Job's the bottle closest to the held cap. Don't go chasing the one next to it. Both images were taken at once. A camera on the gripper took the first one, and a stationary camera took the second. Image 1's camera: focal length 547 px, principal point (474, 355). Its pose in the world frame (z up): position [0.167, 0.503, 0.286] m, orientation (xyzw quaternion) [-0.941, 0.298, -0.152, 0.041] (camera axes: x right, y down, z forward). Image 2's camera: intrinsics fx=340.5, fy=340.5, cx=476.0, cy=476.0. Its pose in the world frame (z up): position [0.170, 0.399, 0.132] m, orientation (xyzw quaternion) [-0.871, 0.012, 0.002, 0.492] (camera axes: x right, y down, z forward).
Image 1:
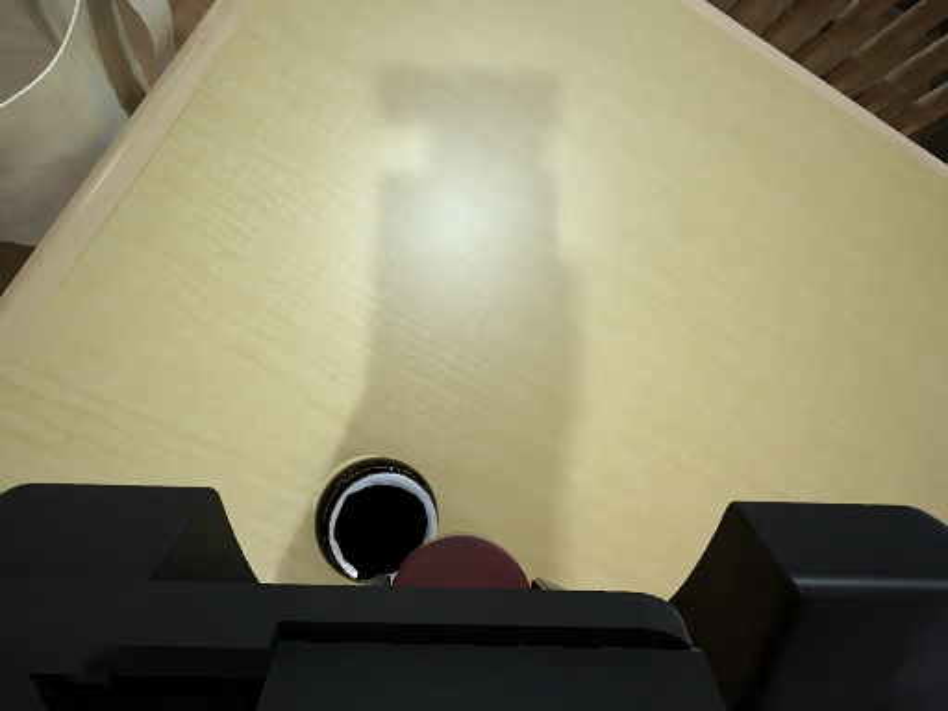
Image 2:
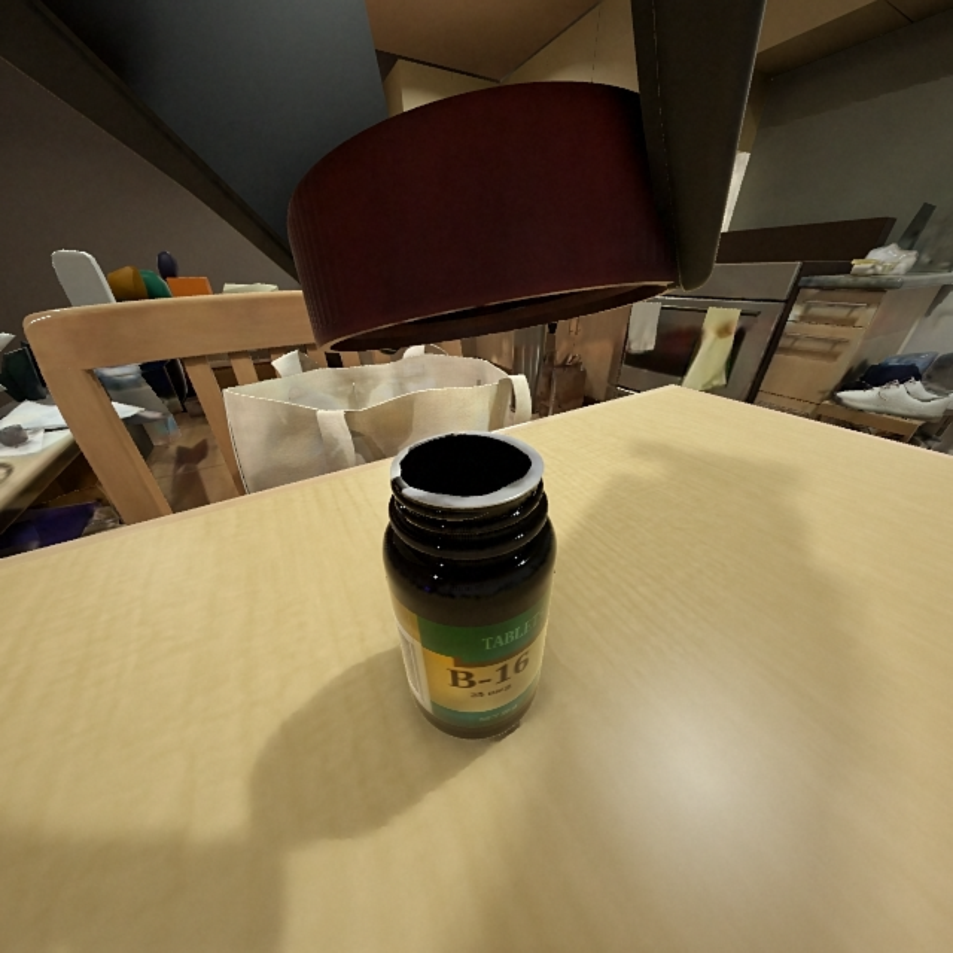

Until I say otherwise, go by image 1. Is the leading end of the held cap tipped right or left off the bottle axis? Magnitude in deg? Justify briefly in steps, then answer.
Leading end at (460, 607)
10 mm back along its center line: (460, 614)
If it were straight, that would be at (469, 617)
The difference has a component of 8.5 px left
At about 3.66 px/mm, that's 8.5 / 3.66 = 2.3 mm
Its rear end leans asin(2.3 / 10) = 13° that way, so its leading end points right
Answer: 13° right
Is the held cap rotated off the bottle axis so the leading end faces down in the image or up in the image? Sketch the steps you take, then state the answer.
Leading end at (460, 607)
10 mm back along its center line: (460, 614)
If it were straight, that would be at (469, 617)
The difference has a component of 3.3 px up in the image
At about 4.02 px/mm, that's 3.3 / 4.02 = 0.8 mm
Its rear end leans asin(0.8 / 10) = 5° that way, so its leading end points down in the image
Answer: down
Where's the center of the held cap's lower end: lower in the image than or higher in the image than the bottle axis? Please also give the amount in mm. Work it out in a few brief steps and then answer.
Leading end at (460, 607), bottle at (384, 527)
Gap along the axis ≈ 32.7 mm
Pushed straight on, it lands at (437, 581)
Its miss has a component of 55.9 px down in the image
Scale that way ≈ 3.1 px/mm
Offset = 55.9 / 3.1 = 18.0 mm
Answer: 18.0 mm lower
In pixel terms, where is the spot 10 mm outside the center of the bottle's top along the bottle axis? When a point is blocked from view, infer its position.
(388, 532)
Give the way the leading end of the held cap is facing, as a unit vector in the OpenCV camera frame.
[-0.03, 0.25, 0.97]
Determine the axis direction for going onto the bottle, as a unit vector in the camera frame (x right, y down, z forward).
[-0.26, 0.17, 0.95]
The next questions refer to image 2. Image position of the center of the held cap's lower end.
(491, 325)
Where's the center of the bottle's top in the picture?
(467, 460)
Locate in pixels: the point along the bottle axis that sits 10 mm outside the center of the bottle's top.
(466, 421)
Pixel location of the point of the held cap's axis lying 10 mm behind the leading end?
(478, 231)
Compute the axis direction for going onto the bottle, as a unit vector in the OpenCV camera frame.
[0.02, 0.86, 0.52]
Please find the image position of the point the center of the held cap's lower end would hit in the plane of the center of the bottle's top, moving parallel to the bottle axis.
(489, 529)
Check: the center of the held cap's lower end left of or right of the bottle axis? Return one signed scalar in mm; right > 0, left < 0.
4.3
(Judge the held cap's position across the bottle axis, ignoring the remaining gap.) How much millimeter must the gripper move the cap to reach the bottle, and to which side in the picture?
4.3 mm to the left
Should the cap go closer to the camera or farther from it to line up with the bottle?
Farther
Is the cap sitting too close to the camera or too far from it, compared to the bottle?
Too close
